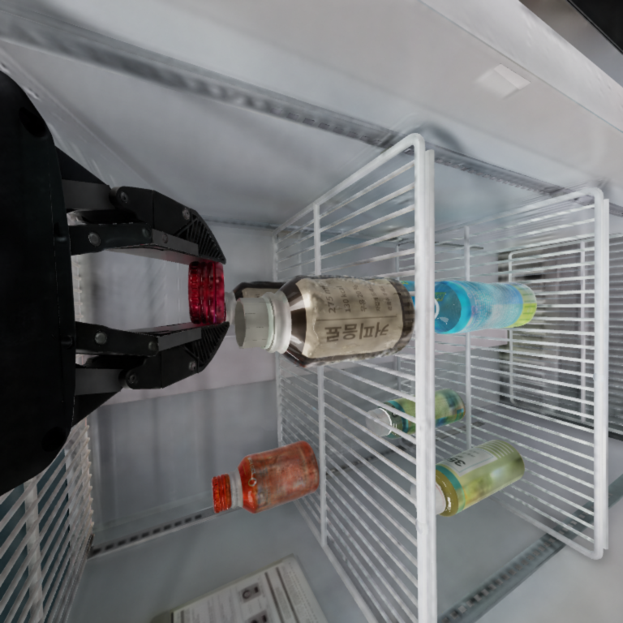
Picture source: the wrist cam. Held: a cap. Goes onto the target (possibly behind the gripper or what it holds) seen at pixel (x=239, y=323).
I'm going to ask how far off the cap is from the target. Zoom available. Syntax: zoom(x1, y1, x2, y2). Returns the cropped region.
zoom(150, 190, 320, 360)
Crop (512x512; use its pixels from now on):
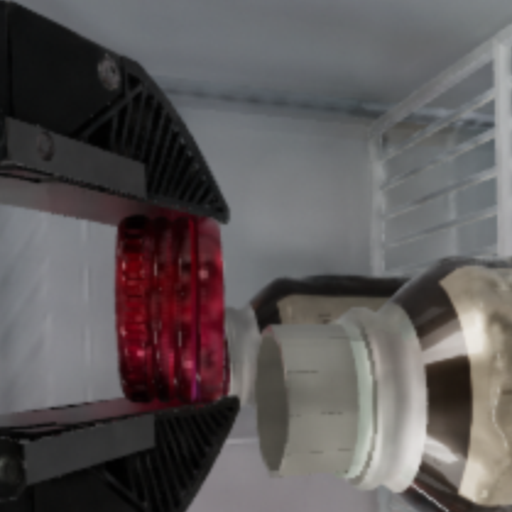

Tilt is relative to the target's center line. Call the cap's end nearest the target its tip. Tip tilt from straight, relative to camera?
6° toward the camera.

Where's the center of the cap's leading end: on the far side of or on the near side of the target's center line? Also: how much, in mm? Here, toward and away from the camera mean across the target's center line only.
Can't tell exactly from this view: somewhere between 4 mm to the near side and 6 mm to the far side. I'd look again from closer, or from another side.

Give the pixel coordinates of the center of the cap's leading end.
(221, 310)

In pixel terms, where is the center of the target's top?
(270, 402)

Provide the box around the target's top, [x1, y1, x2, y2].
[253, 325, 289, 478]

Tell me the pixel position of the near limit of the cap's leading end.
(227, 304)

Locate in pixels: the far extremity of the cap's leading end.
(216, 315)

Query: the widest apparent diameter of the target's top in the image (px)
153

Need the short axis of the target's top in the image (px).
34

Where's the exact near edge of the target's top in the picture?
(288, 405)

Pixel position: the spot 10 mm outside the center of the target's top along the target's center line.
(221, 404)

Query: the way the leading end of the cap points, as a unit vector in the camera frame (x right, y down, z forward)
[0.94, -0.02, 0.35]

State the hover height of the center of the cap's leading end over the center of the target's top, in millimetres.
9

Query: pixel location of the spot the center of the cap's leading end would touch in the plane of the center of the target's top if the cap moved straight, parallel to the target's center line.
(267, 310)

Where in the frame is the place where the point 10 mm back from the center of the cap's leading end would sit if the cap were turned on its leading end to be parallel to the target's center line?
(170, 310)

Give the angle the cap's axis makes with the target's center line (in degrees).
6
